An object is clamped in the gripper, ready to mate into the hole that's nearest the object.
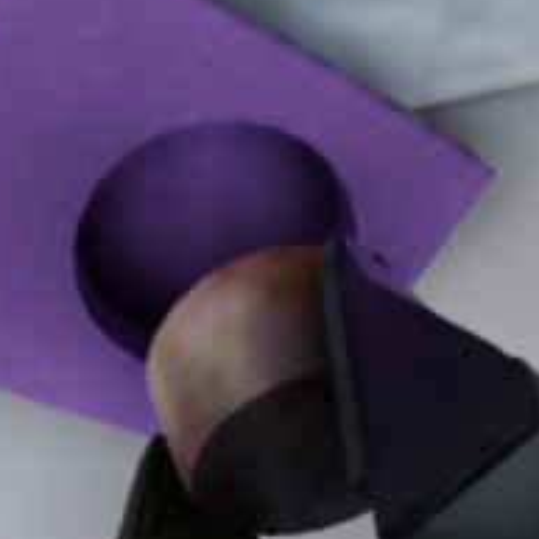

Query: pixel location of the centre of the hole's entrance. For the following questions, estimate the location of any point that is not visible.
(217, 256)
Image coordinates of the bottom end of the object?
(279, 347)
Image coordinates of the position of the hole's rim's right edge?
(355, 211)
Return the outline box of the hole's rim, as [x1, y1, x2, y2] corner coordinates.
[72, 118, 357, 374]
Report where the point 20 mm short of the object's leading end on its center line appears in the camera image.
(305, 419)
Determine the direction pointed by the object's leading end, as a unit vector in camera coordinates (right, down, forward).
[-0.32, -0.72, 0.61]
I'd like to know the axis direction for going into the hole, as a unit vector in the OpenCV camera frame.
[-0.29, -0.61, 0.74]
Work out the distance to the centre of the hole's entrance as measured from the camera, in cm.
16.4 cm
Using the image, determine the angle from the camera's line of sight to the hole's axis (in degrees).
29
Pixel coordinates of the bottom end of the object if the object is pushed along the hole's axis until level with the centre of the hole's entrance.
(270, 323)
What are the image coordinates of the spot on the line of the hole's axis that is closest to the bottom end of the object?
(224, 279)
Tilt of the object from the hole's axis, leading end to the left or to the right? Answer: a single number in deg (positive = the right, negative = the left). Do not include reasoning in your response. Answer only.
0
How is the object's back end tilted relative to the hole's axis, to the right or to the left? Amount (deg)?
0°
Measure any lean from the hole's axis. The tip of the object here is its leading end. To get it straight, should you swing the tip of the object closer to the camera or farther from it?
farther
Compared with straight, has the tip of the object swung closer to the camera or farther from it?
closer
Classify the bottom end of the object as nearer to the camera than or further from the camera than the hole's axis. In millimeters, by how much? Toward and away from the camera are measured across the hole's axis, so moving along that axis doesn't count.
19.6 mm further
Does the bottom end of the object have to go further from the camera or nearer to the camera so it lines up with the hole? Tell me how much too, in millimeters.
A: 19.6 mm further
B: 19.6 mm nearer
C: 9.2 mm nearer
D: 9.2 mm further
B
